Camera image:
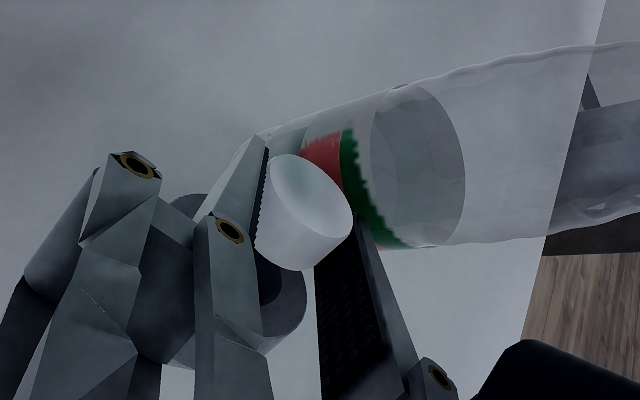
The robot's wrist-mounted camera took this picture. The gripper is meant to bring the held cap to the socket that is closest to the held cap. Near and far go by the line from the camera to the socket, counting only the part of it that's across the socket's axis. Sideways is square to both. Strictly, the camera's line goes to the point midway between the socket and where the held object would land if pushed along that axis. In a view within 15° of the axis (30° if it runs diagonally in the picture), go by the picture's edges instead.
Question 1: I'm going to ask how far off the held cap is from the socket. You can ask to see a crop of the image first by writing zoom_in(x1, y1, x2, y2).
zoom_in(110, 140, 350, 380)
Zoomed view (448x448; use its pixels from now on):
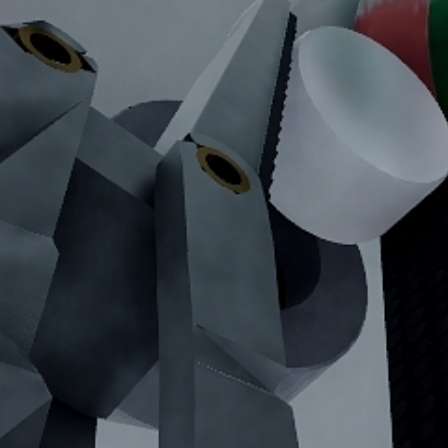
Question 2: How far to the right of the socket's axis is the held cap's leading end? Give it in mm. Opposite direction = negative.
2.1
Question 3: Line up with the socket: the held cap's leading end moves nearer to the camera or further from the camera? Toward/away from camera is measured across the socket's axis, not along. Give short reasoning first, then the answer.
Leading end at (312, 166), socket at (240, 224)
Gap along the axis ≈ 20.9 mm
Pushed straight in, it lands at (244, 236)
Its miss has a component of 6.8 px nearer to the camera
Scale that way ≈ 3.37 px/mm
Offset = 6.8 / 3.37 = 2.0 mm
Answer: Further
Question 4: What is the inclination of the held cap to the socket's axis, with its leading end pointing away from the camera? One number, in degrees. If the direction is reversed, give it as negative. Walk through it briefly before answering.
Leading end at (312, 166)
10 mm back along its center line: (347, 132)
If it were straight, that would be at (348, 130)
The difference has a component of 1.5 px nearer to the camera
At about 2.9 px/mm, that's 1.5 / 2.9 = 0.5 mm
Its tail end leans asin(0.5 / 10) = 3° that way, so its leading end points further from the camera
Answer: 3
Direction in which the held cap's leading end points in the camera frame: [-0.63, 0.60, 0.49]
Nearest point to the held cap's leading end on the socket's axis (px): (308, 154)
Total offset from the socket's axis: 2.9 mm
